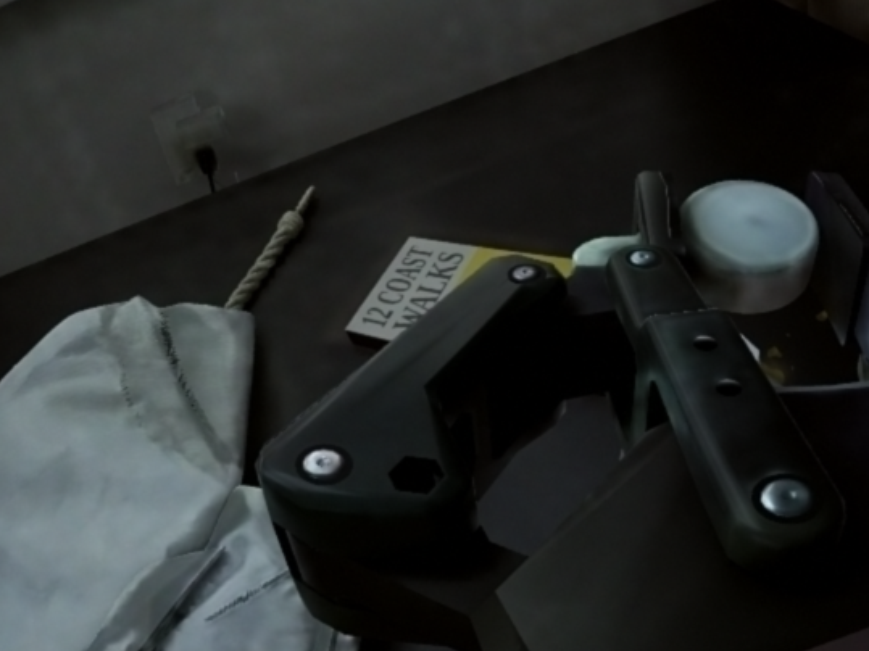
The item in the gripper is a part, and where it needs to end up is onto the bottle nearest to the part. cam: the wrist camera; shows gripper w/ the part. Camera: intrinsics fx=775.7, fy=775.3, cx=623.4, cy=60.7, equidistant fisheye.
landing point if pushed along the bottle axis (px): (746, 364)
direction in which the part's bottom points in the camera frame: [-0.03, 0.87, 0.49]
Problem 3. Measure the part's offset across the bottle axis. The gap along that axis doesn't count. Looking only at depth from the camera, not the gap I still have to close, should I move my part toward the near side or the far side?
Toward the far side.
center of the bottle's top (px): (710, 362)
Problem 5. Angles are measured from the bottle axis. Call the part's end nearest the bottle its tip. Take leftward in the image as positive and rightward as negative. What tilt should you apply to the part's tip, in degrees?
-9°
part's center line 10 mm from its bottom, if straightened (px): (739, 228)
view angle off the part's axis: 47 degrees
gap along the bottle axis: 34.8 mm
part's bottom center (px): (741, 263)
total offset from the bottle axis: 8.8 mm
